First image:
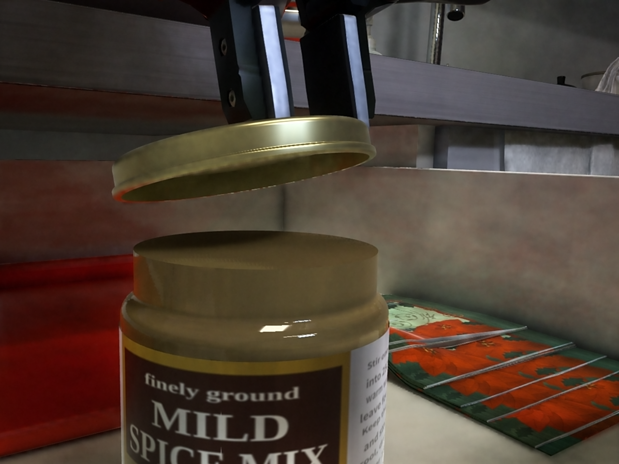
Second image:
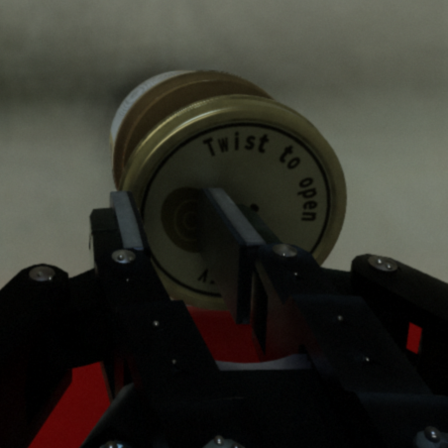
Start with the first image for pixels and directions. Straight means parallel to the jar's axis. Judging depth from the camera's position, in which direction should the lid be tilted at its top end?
Toward the camera's position

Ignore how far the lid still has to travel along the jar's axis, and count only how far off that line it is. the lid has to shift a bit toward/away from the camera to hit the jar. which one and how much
toward, 5.7 mm

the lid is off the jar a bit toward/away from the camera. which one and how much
away, 5.7 mm

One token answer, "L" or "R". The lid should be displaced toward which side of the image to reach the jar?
R

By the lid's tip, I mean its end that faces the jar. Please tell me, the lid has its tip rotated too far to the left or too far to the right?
Too far to the right.
